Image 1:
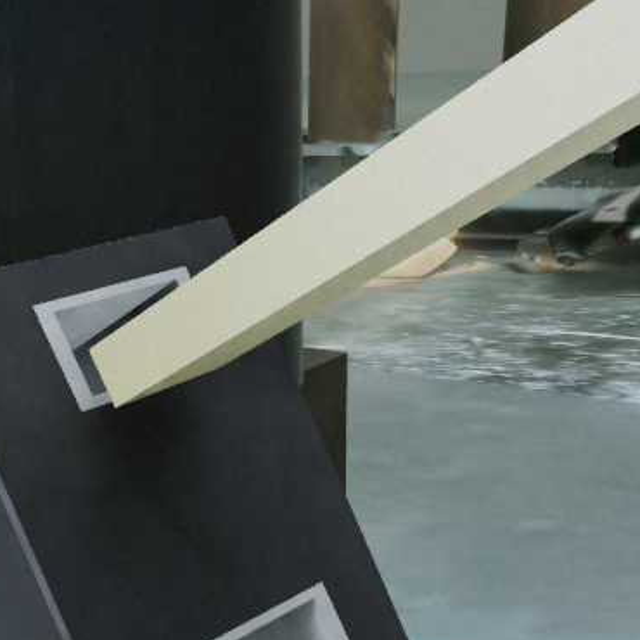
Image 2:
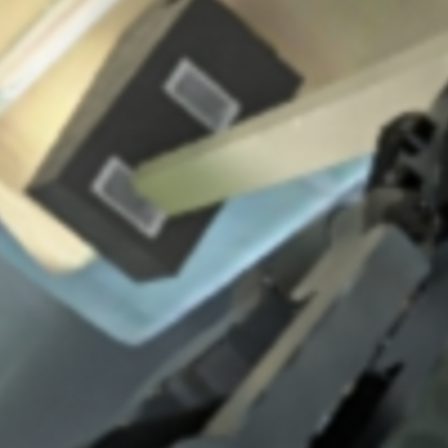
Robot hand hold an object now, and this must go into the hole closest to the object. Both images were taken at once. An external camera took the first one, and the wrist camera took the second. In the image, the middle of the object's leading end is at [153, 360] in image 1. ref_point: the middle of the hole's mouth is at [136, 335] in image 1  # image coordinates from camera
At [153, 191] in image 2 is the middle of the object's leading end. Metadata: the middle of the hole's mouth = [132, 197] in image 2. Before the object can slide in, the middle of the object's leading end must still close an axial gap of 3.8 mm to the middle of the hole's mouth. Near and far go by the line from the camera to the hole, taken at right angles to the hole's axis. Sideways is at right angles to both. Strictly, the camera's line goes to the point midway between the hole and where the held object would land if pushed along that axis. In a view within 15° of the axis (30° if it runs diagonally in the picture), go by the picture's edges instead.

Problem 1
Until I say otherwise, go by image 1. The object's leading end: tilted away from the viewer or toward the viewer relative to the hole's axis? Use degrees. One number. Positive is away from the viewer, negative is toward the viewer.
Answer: 0
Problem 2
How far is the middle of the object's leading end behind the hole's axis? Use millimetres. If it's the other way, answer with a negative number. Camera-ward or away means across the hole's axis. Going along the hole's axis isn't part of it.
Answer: -3.5
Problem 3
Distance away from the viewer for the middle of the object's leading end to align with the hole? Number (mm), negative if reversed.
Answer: 3.5
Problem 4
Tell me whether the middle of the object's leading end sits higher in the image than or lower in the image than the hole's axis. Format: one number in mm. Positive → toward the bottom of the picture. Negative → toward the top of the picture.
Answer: 3.1
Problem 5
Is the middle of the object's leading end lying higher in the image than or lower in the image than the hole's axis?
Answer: lower
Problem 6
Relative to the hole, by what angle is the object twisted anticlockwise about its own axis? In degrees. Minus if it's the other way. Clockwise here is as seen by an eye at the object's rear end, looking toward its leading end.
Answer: 1
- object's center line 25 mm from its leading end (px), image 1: [333, 247]
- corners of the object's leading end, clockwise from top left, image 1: [86, 350], [190, 316], [215, 370], [113, 408]
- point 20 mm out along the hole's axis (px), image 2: [161, 187]
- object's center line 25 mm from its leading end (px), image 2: [190, 178]
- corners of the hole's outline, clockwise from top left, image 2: [116, 163], [166, 204], [148, 230], [98, 189]
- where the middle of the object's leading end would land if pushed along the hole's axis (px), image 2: [147, 193]
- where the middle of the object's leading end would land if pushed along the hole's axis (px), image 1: [131, 374]
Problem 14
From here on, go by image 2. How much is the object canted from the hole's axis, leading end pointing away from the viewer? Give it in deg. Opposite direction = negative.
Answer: 0
